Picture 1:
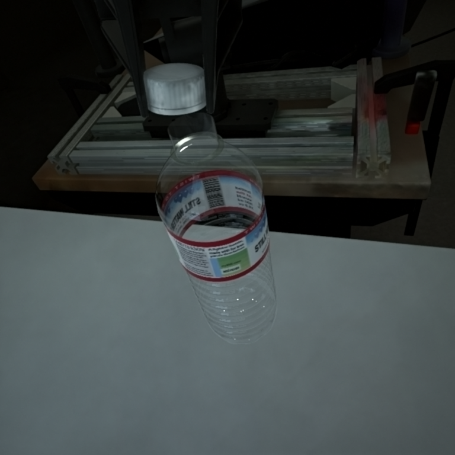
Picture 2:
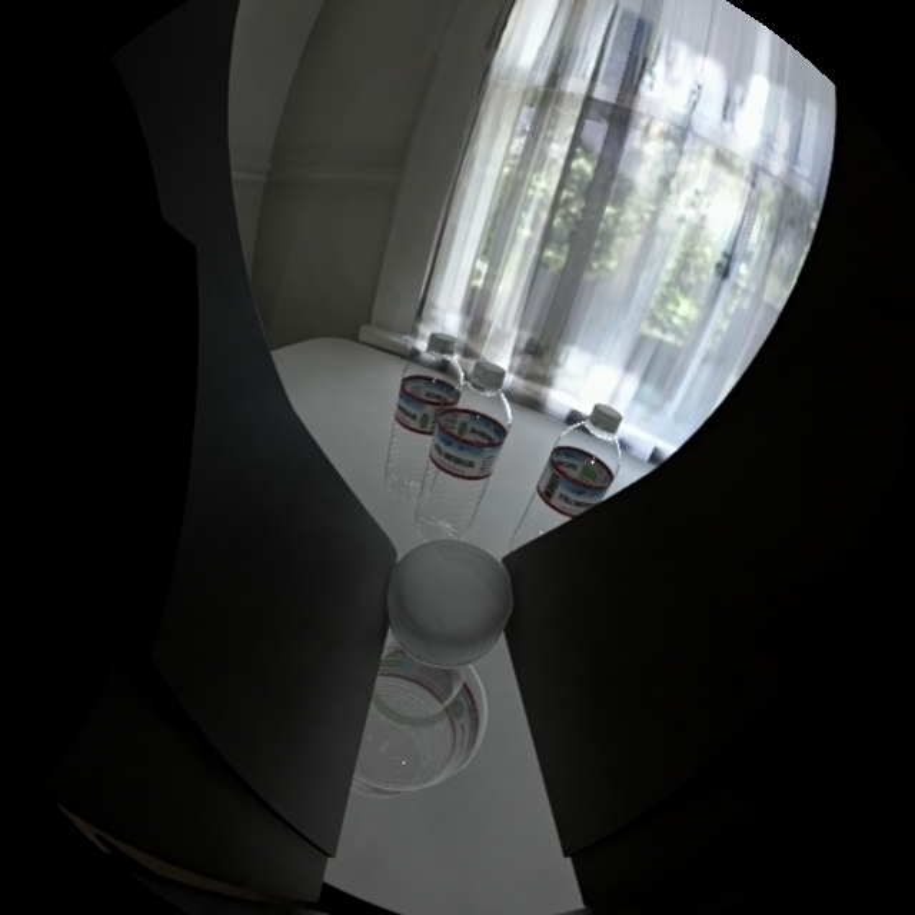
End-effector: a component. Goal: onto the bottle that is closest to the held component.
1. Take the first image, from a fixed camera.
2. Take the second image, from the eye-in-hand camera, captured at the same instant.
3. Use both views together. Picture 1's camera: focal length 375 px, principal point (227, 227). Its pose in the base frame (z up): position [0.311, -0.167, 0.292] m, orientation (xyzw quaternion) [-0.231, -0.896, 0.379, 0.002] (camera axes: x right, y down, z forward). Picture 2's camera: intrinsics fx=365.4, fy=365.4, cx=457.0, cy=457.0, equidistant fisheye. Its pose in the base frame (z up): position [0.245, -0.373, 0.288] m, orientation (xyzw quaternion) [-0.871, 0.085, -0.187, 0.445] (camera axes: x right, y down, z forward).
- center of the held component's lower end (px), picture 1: (177, 103)
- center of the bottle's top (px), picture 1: (196, 146)
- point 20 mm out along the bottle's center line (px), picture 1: (187, 113)
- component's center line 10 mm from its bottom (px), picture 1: (174, 81)
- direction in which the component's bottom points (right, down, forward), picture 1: [0.03, 0.78, 0.63]
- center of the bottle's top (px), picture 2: (414, 680)
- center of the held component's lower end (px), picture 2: (446, 615)
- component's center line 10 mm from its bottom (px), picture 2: (449, 596)
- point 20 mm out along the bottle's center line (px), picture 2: (427, 654)
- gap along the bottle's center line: 29.9 mm
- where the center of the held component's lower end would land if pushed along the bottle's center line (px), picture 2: (424, 661)
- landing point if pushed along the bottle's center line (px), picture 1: (192, 155)

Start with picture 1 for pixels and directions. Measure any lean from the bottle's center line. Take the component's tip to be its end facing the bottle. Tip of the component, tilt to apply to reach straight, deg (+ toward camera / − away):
-5°

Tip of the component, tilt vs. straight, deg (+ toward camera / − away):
5°

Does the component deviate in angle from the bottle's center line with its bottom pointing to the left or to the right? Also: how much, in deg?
10° left

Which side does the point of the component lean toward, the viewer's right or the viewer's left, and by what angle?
The viewer's left, 10°

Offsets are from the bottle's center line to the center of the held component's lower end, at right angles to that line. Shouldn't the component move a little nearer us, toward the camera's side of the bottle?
No

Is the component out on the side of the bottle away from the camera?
No

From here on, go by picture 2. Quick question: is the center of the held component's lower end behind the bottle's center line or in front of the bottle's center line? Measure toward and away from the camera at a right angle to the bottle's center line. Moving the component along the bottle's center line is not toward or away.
behind

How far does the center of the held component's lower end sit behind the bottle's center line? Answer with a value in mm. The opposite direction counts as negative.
7.4
